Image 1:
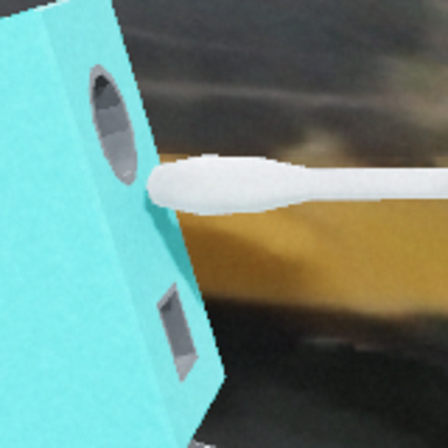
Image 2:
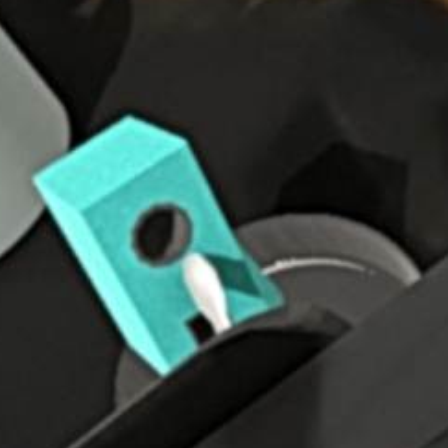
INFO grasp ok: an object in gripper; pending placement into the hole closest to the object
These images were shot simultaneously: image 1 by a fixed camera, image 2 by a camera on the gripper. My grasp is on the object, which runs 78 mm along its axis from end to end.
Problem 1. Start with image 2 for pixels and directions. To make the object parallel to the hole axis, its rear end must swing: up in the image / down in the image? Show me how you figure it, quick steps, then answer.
Leading end at [191, 258]
10 mm back along its center line: [208, 295]
If it were straight, that would be at [220, 277]
The difference has a component of 17.2 px down in the image
At about 6.23 px/mm, that's 17.2 / 6.23 = 2.8 mm
Its rear end leans asin(2.8 / 10) = 16° that way, so its leading end points up in the image
So: up
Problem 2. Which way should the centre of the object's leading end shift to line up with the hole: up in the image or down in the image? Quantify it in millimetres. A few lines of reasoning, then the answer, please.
Leading end at [191, 258], hole at [162, 235]
Gap along the axis ≈ 0.5 mm
Pushed straight in, it lands at [190, 257]
Its miss has a component of 26.8 px down in the image
Scale that way ≈ 6.05 px/mm
Offset = 26.8 / 6.05 = 4.4 mm
So: up, 4.4 mm
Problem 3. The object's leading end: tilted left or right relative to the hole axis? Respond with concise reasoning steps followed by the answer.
Leading end at [191, 258]
10 mm back along its center line: [208, 295]
If it were straight, that would be at [220, 277]
The difference has a component of 10.2 px left
At about 6.06 px/mm, that's 10.2 / 6.06 = 1.7 mm
Its rear end leans asin(1.7 / 10) = 10° that way, so its leading end points right
So: right
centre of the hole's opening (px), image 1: [113, 124]
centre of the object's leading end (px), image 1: [146, 185]
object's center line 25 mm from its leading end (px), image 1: [422, 183]
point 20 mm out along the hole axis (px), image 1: [342, 61]
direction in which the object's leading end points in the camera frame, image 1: [-0.87, -0.01, 0.48]
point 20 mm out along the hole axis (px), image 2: [220, 272]
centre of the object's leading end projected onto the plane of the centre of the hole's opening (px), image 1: [141, 187]
